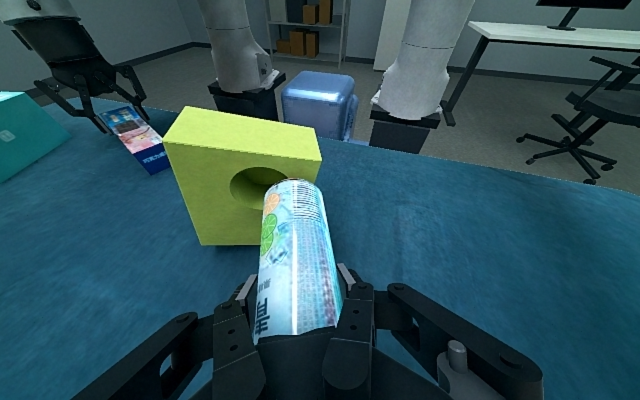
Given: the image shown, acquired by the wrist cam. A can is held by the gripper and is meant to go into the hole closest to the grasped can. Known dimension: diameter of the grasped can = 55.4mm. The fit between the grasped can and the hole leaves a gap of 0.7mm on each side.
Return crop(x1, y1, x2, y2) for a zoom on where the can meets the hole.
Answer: crop(120, 110, 410, 400)
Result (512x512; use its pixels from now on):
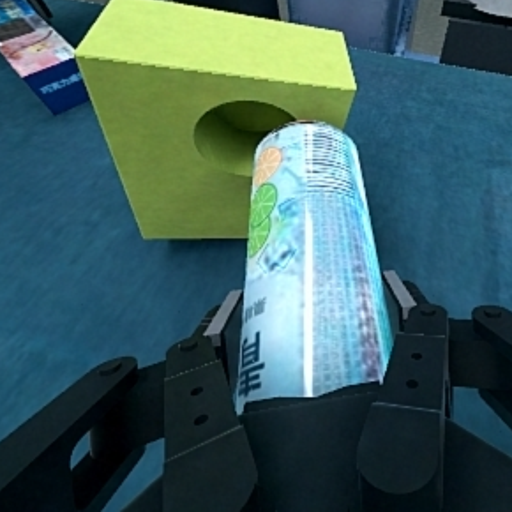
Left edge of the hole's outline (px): (194, 142)
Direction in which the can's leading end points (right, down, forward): [-0.13, -0.76, 0.64]
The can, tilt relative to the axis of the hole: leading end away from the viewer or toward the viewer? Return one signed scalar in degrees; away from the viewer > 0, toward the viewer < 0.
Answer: -1
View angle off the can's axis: 48°
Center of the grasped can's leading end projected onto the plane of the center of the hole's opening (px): (306, 149)
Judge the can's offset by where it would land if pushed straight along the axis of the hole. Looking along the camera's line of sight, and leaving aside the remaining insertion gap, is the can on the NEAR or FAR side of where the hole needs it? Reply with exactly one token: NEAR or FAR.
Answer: FAR
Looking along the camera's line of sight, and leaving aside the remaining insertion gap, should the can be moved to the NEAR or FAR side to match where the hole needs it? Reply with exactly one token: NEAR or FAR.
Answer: NEAR
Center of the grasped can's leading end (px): (306, 152)
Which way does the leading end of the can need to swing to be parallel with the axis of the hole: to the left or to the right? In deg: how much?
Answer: Left, 1°
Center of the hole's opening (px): (251, 142)
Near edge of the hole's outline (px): (247, 100)
